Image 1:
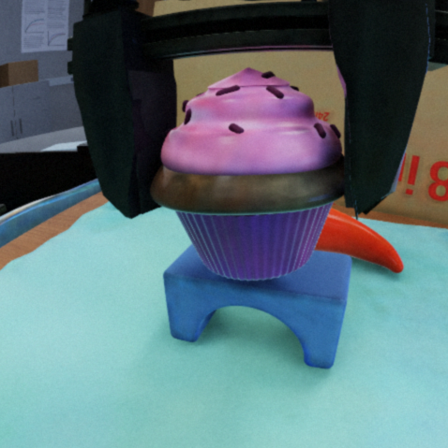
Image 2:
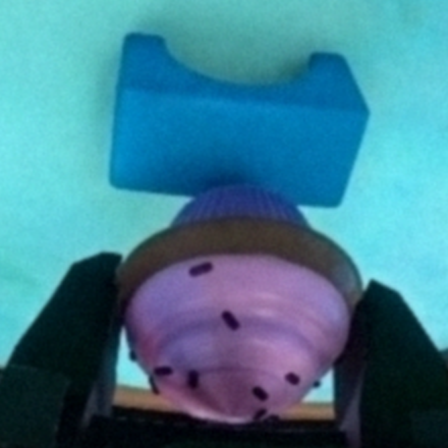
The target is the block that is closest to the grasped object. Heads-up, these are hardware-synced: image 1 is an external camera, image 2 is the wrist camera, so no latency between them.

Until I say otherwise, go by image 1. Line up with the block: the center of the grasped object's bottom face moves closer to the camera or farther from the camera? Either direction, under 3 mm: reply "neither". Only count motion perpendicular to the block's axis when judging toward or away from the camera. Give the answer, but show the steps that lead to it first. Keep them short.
Image 1: leading end at (256, 255), block at (262, 260)
Image 2: leading end at (239, 230), block at (239, 156)
Let g be the gap along the axis, d the offset away from image 1's camera, and s the offset to the right in image 1
s ≈ -1.8 mm
In image 1 it looks 1.6 mm out along the axis: 0.88 g + 0.47 d = 1.6
In image 2 it looks 17.5 mm out along the axis: 0.61 g - 0.79 d - 0.01 s = 17.5
Solving: g = 9.7 mm, d = -14.7 mm
Answer: Farther

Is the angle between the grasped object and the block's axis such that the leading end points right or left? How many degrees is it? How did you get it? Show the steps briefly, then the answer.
Leading end at (256, 255)
50 mm back along its center line: (248, 69)
If it were straight, that would be at (264, 69)
The difference has a component of 15.6 px left
At about 4.21 px/mm, that's 15.6 / 4.21 = 3.7 mm
Its back end leans asin(3.7 / 50) = 4° that way, so its leading end points right
Answer: 4° right

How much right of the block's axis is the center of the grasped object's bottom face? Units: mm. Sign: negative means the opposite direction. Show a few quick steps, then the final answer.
Leading end at (256, 255), block at (262, 260)
Gap along the axis ≈ 9.7 mm
Pushed straight on, it lands at (256, 284)
Its miss has a component of 5.7 px left
Scale that way ≈ 3.21 px/mm
Offset = 5.7 / 3.21 = 1.8 mm
Answer: -1.8

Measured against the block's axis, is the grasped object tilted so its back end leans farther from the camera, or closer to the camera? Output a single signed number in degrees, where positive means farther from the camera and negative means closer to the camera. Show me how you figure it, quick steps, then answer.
If it were straight, the grasped object would be seen about 63° from end-on
It's seen about 63° from end-on
Its back end leans 63 - 63 = 0°
Answer: 0
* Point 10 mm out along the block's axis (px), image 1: (263, 233)
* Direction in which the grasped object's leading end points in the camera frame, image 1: [0.00, 0.86, 0.51]
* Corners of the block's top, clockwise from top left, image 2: (120, 89), (372, 113), (340, 211), (111, 192)
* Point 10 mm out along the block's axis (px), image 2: (242, 184)
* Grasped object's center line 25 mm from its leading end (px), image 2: (237, 312)
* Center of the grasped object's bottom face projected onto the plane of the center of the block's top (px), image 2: (237, 203)

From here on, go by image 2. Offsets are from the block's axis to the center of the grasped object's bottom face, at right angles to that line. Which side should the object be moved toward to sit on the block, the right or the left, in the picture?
right
